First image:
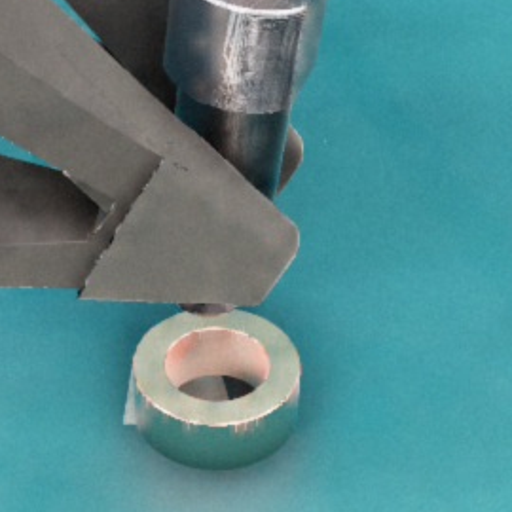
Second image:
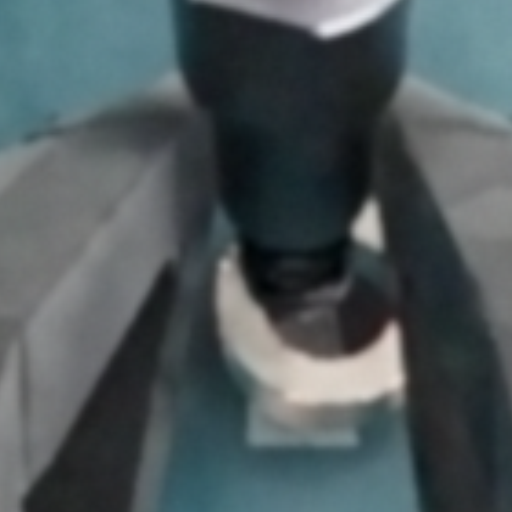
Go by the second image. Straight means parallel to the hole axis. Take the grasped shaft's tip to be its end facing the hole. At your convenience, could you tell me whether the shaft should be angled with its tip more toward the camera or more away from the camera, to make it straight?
Away
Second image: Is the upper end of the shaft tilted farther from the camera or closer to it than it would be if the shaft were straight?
farther
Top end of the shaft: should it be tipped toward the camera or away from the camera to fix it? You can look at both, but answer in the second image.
toward
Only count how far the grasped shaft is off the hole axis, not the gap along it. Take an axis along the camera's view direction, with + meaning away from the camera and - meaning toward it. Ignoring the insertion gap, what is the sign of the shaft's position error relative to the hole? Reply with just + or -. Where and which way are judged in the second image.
-
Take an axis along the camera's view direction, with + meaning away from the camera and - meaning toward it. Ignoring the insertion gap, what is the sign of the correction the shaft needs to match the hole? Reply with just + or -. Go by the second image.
+
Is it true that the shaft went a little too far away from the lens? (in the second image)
No
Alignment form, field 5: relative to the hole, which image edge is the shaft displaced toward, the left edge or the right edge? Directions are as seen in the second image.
Left edge
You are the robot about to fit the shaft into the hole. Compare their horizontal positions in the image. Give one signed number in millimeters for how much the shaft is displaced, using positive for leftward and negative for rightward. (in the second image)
+3.6 mm
